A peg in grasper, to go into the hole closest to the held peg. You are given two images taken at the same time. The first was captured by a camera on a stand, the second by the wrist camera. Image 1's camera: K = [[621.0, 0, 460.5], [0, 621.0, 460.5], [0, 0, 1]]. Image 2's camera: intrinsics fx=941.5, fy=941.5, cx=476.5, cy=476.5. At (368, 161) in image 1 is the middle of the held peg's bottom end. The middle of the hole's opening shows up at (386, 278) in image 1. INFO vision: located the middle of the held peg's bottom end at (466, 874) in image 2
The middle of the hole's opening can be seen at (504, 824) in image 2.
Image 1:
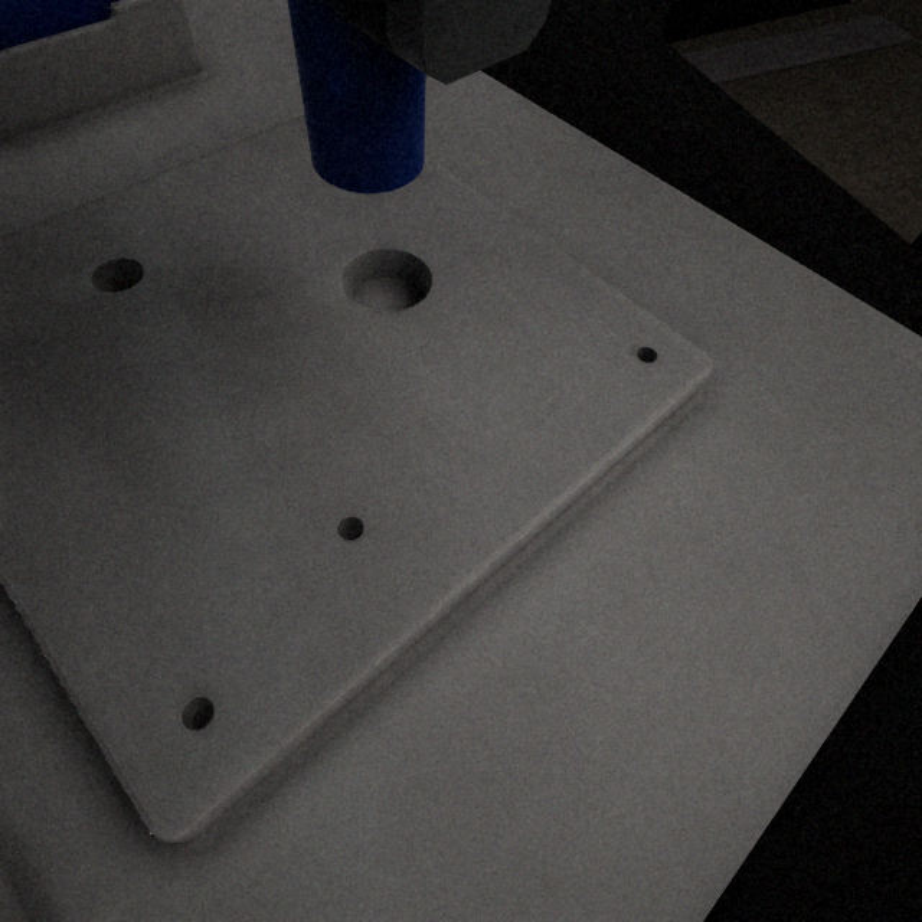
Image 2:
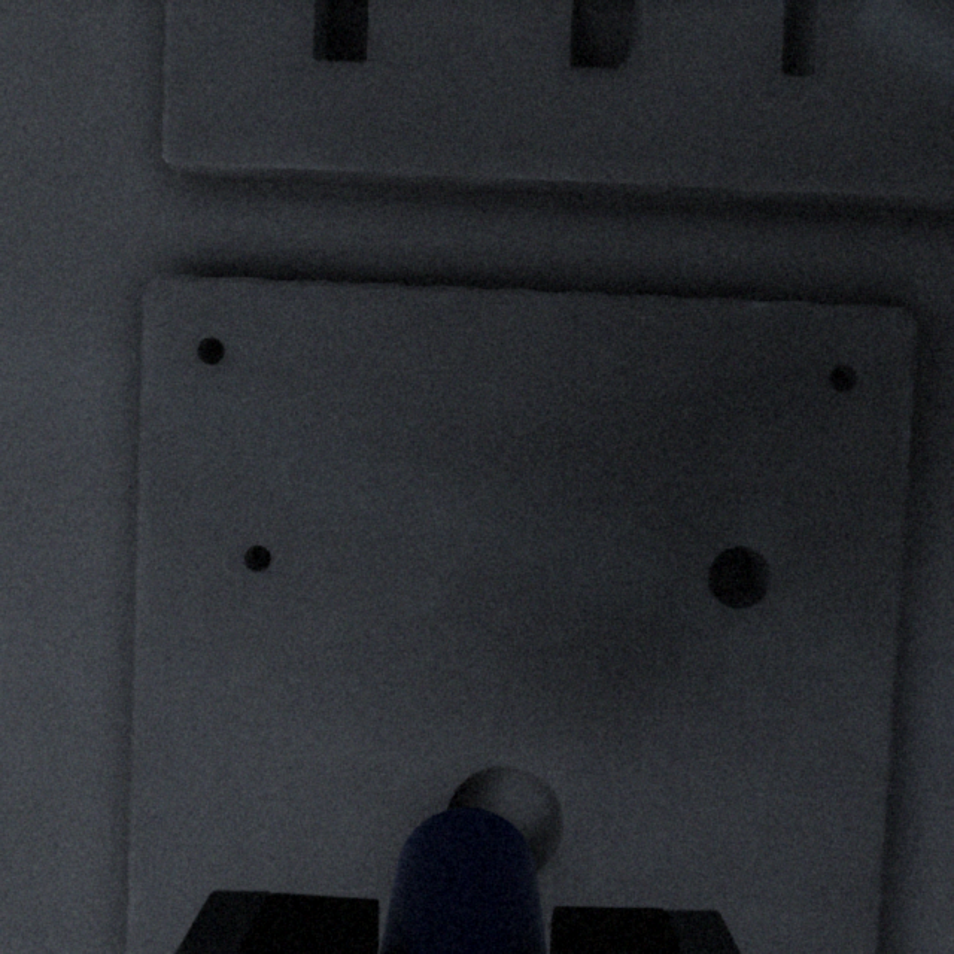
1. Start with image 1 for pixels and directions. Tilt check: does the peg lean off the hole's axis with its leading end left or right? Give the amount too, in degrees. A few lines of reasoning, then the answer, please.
Leading end at (368, 161)
10 mm back along its center line: (363, 89)
If it were straight, that would be at (363, 89)
The difference has a component of 0.4 px right
At about 7.75 px/mm, that's 0.4 / 7.75 = 0.1 mm
Its rear end leans asin(0.1 / 10) = 1° that way, so its leading end points left
Answer: left, 1 deg
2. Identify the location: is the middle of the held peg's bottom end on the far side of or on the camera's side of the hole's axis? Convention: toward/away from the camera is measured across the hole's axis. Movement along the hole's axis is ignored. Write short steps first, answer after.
Image 1: leading end at (368, 161), hole at (386, 278)
Image 2: leading end at (466, 874), hole at (504, 824)
Let g be the gap along the axis, d the offset away from image 1's camera, and s the offset to the right in image 1
s ≈ -1.7 mm
In image 1 it looks 16.3 mm out along the axis: 0.75 g + 0.67 d + 0.01 s = 16.3
In image 2 it looks -4.8 mm across the axis (right is positive): 0.72 d - 0.69 s = -4.8
Solving: g = 29.2 mm, d = -8.3 mm
Answer: camera's side
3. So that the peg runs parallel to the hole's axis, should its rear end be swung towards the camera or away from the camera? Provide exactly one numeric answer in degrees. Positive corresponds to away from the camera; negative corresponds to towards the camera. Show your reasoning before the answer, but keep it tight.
If it were straight, the peg would be seen about 58° from end-on
It's seen about 57° from end-on
Its rear end leans 58 - 57 = 1° towards the camera, so its leading end points away from the camera
Answer: 1
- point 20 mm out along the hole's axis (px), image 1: (381, 183)
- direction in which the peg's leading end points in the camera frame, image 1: [-0.06, 0.52, 0.85]
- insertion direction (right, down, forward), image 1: [-0.06, 0.53, 0.85]
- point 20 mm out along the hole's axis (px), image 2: (510, 891)
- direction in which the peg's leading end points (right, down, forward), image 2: [0.00, -0.05, 1.00]
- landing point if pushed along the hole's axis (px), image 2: (467, 780)
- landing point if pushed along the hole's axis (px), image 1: (379, 310)
